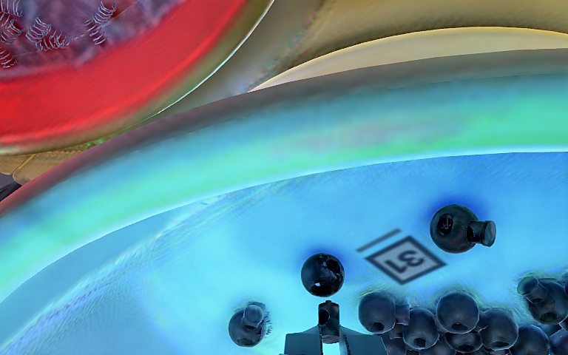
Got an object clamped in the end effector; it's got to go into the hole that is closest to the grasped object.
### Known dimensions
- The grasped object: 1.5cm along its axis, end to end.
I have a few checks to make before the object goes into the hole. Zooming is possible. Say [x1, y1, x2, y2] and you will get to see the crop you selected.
[290, 235, 410, 355]
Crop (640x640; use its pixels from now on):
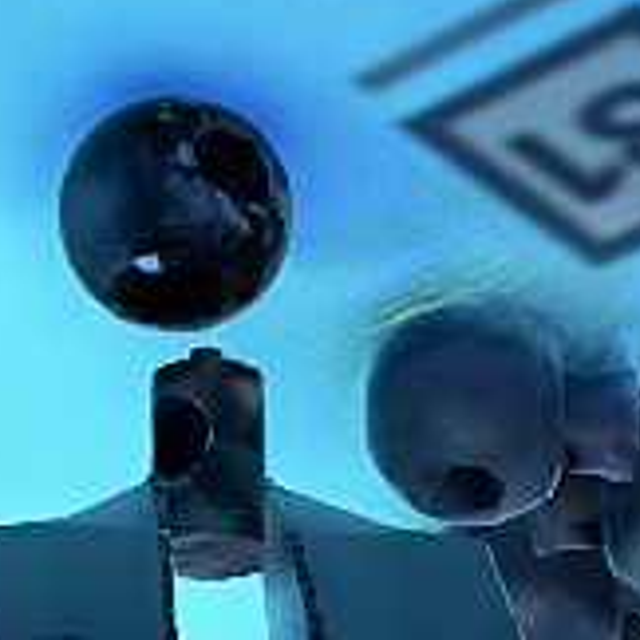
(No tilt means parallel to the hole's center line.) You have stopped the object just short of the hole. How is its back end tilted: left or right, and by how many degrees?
Right, 2.0°
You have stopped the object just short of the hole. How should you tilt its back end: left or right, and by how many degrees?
Left, 2.0°
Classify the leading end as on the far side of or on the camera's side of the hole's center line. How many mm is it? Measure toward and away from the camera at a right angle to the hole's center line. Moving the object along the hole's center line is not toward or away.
camera's side, 3.2 mm
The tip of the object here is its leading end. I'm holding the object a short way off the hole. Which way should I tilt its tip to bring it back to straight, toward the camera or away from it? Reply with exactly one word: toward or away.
away
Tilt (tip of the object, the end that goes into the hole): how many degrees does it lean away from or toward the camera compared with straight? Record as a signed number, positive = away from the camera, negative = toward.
-9.3°
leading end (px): (206, 352)
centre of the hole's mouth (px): (172, 289)
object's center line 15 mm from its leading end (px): (209, 552)
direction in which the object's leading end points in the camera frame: [0.03, -0.81, 0.58]
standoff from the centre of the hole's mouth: 7.5 mm
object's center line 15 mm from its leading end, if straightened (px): (203, 537)
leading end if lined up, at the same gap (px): (170, 375)
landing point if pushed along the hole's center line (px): (208, 266)
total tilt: 9.5°
